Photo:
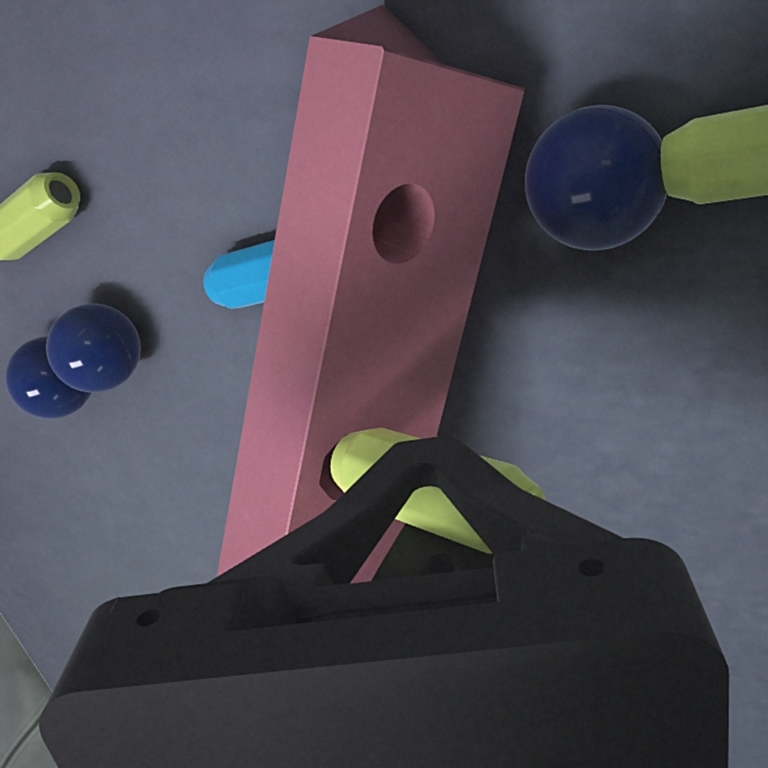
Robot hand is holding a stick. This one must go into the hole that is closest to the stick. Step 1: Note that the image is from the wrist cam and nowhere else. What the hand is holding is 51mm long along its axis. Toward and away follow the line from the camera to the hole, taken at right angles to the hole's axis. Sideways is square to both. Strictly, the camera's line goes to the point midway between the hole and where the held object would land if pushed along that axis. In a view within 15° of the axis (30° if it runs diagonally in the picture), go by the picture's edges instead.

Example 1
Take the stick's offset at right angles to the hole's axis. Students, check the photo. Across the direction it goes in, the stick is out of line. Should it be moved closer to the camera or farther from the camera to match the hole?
Farther

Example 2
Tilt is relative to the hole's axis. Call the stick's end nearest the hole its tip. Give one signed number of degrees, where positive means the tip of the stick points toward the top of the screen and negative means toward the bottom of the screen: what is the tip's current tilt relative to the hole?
-14

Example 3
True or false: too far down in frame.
False
